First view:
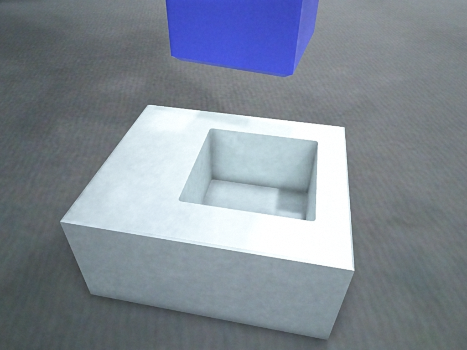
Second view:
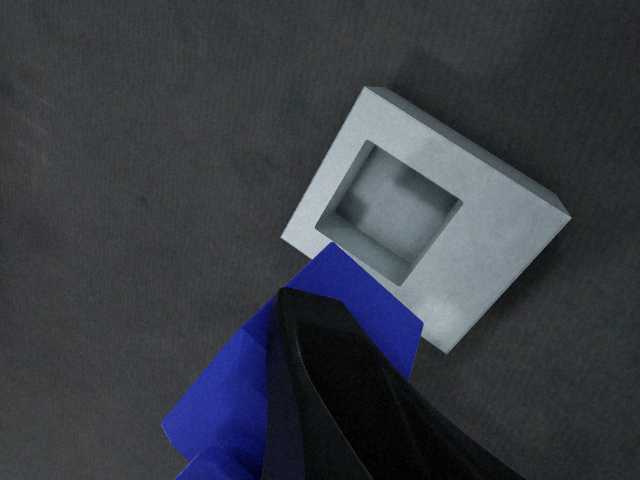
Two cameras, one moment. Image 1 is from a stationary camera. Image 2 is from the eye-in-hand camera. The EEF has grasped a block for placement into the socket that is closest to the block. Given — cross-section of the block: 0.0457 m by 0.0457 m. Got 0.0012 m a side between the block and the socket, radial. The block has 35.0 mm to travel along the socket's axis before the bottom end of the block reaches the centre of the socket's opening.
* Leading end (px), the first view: [247, 47]
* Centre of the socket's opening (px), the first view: [255, 168]
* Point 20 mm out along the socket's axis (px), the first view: [258, 124]
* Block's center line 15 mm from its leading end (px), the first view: [249, 8]
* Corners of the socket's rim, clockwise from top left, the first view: [210, 128], [317, 141], [315, 221], [177, 200]
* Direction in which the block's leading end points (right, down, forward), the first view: [-0.02, 0.76, 0.65]
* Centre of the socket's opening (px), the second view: [383, 216]
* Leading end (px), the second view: [342, 317]
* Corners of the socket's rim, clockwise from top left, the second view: [366, 138], [464, 202], [399, 287], [313, 227]
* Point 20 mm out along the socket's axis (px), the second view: [373, 228]
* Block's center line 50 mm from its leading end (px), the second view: [292, 394]
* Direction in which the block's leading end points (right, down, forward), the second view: [0.34, -0.30, 0.89]
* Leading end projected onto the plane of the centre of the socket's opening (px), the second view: [364, 282]
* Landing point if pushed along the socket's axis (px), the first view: [244, 122]

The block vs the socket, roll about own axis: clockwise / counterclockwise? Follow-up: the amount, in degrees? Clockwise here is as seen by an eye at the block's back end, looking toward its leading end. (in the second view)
Clockwise, 8°

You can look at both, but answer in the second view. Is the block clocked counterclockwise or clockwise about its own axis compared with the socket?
Clockwise

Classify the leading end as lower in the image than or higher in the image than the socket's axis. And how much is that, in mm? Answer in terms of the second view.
Lower, 33 mm

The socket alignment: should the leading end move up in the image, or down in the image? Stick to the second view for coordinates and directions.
Up
